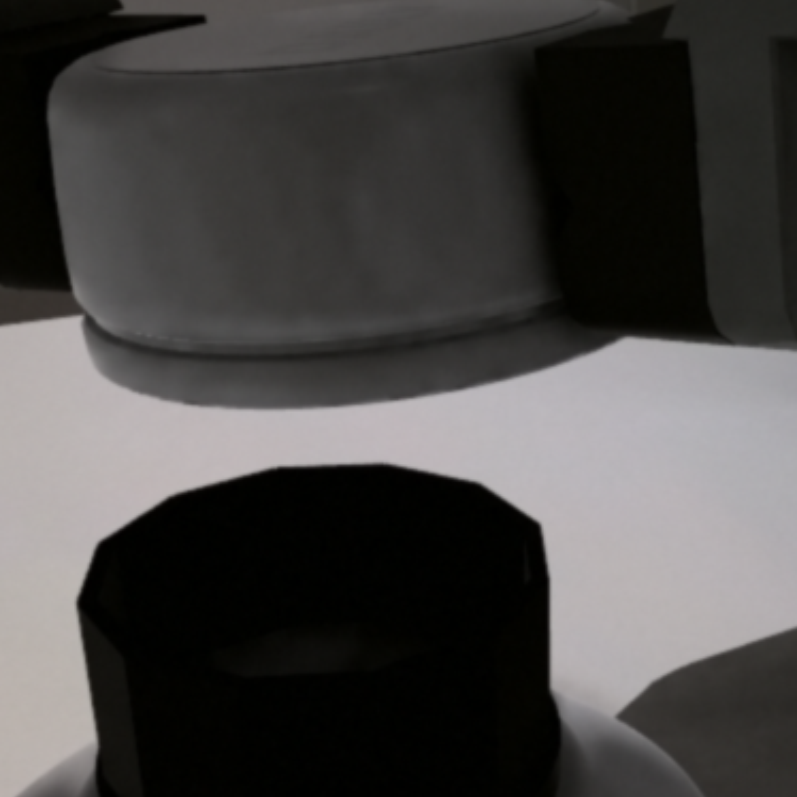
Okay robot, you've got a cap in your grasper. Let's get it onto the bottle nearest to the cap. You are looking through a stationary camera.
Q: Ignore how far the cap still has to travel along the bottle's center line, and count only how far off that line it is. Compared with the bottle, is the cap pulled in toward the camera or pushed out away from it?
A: Pulled in
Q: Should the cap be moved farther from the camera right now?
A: Yes
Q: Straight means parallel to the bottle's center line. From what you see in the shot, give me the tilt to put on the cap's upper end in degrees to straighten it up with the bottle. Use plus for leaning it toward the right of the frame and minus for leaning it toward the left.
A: 6°
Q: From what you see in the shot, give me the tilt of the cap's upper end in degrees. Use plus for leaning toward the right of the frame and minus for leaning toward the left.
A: -6°
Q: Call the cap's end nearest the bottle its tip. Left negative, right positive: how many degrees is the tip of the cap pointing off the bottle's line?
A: 6°
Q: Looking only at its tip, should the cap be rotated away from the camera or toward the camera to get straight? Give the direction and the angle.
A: Away from the camera, 5°
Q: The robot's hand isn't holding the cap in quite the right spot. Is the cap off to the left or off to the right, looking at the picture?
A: It's off to the right.
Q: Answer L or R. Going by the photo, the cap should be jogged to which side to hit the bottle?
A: L
